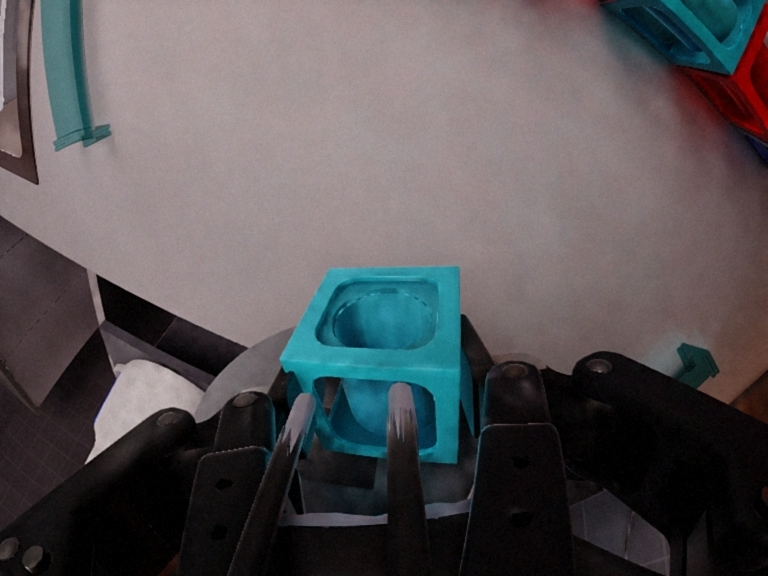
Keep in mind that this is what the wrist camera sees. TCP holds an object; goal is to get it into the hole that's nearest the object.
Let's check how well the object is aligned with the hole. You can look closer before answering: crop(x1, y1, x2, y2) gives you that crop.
crop(120, 106, 590, 576)
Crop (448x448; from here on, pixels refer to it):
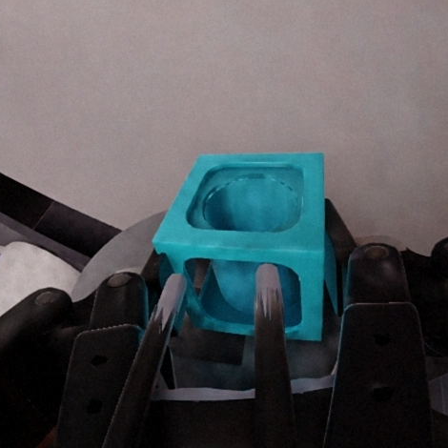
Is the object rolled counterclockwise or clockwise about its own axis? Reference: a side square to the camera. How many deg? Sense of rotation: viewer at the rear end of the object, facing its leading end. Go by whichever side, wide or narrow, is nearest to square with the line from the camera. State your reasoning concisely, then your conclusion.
Across its leading end, its midline runs from (208, 282) to (323, 286)
Square to the camera, that would run from (207, 294) to (321, 273)
So it's rolled about 17° clockwise
So: Clockwise, 17°
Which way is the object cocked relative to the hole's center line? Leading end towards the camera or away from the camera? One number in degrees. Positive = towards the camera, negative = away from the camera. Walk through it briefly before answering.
Leading end at (264, 285)
30 mm back along its center line: (254, 228)
If it were straight, that would be at (255, 233)
The difference has a component of 5.5 px away from the camera
At about 2.36 px/mm, that's 5.5 / 2.36 = 2.3 mm
Its rear end leans asin(2.3 / 30) = 4° that way, so its leading end points towards the camera
So: 4
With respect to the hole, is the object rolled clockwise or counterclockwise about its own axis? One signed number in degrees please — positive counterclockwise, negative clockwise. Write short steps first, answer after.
Across its leading end, its midline runs from (208, 282) to (323, 286)
Matched to the hole, that would run from (208, 283) to (323, 284)
So it's rolled about 3° clockwise
So: -3
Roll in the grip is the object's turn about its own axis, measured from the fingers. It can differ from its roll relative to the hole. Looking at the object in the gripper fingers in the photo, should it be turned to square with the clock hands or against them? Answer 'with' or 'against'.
against
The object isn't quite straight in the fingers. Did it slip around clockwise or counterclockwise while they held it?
It slipped around clockwise, 12 degrees.
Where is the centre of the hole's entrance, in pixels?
(190, 302)
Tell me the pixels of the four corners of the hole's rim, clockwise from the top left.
(155, 252), (256, 256), (241, 365), (120, 347)
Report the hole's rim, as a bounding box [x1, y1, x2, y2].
[120, 252, 256, 365]
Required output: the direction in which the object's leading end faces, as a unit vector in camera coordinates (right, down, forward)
[0.14, 0.83, 0.54]
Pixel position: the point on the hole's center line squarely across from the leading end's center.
(189, 298)
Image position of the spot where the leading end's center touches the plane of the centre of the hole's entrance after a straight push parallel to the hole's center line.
(265, 289)
